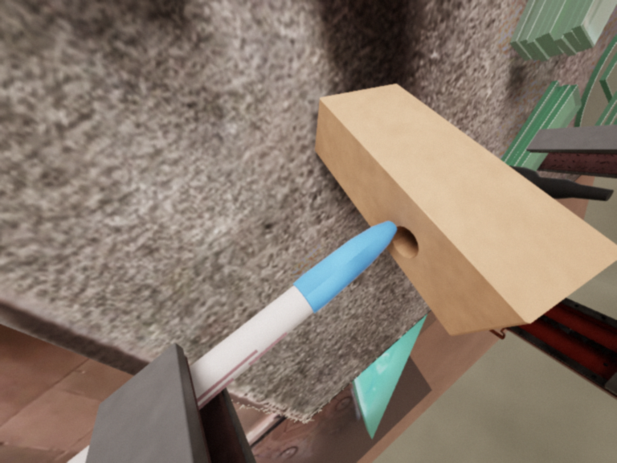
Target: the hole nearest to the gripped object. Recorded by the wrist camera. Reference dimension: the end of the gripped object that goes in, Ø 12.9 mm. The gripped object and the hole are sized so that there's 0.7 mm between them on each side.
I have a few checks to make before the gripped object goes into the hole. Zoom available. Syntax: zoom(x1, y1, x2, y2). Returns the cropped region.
zoom(290, 140, 470, 320)
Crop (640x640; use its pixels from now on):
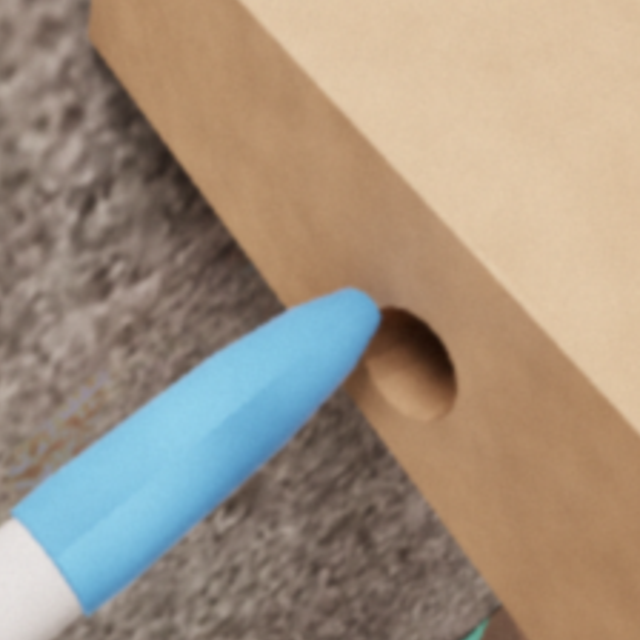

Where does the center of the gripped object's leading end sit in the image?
[365, 303]

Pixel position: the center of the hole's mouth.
[406, 364]

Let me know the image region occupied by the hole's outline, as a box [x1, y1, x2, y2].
[362, 305, 456, 422]

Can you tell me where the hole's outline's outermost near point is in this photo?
[447, 349]

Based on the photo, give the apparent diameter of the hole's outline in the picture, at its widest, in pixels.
126

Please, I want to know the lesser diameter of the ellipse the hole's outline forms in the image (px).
78

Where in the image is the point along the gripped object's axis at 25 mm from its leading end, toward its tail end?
[215, 425]

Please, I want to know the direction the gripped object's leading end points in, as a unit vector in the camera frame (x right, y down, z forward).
[0.78, -0.55, 0.31]

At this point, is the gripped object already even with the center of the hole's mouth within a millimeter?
Yes

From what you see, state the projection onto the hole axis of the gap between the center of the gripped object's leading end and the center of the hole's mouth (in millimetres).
0.8

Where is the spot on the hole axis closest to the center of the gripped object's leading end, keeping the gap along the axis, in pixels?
[400, 366]

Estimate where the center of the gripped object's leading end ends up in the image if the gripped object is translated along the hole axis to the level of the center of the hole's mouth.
[371, 301]

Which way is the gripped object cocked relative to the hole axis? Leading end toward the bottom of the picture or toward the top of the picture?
Up

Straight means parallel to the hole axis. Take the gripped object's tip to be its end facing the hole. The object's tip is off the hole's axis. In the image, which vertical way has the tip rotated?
Up

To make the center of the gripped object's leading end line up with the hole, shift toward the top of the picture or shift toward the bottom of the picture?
Down

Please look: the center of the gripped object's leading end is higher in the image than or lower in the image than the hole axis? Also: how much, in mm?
8.4 mm higher
